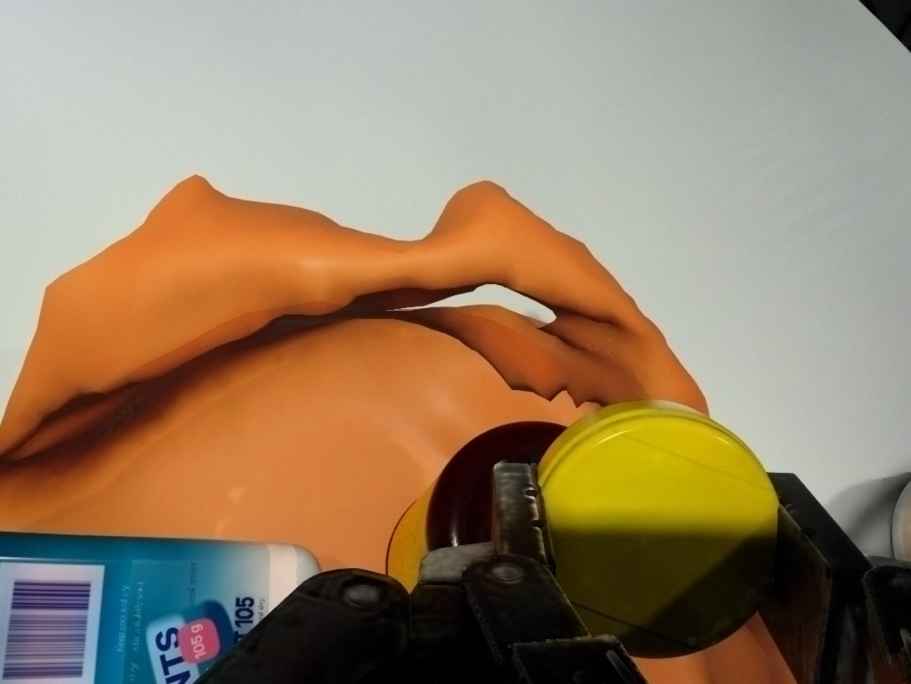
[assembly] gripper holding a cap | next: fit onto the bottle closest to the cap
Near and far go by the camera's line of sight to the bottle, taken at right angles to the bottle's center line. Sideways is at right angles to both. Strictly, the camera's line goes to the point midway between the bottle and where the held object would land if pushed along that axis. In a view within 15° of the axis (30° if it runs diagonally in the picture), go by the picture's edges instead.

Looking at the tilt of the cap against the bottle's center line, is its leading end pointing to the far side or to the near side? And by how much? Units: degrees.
Far side, 23°
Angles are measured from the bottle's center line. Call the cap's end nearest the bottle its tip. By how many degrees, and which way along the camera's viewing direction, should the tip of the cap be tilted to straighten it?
23° toward the camera
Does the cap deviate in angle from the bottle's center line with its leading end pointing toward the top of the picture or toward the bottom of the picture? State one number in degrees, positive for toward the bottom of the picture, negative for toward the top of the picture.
-19
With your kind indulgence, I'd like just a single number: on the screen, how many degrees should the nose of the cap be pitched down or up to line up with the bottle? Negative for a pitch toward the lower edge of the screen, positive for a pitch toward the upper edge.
-19°
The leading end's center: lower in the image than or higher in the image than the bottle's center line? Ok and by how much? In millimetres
Lower, 5.0 mm
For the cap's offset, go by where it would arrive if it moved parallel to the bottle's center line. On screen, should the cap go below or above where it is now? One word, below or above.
above
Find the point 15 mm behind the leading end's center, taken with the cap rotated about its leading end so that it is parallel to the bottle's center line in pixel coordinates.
[678, 497]
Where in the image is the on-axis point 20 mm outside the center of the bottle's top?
[610, 495]
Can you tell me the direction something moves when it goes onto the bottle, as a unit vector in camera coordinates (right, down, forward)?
[-0.19, 0.32, 0.93]
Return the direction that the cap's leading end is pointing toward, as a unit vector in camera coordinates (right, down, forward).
[0.02, -0.14, 0.99]
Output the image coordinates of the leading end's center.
[643, 513]
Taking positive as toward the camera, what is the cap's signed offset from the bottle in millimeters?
-3.2 mm
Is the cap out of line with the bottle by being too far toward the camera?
No
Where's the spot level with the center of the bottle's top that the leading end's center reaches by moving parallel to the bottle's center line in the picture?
[601, 531]
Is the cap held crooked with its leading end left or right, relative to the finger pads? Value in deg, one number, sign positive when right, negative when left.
+1
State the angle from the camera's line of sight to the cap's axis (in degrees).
20°
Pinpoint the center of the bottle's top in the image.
[575, 513]
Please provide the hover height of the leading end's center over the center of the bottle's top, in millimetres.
22.1 mm
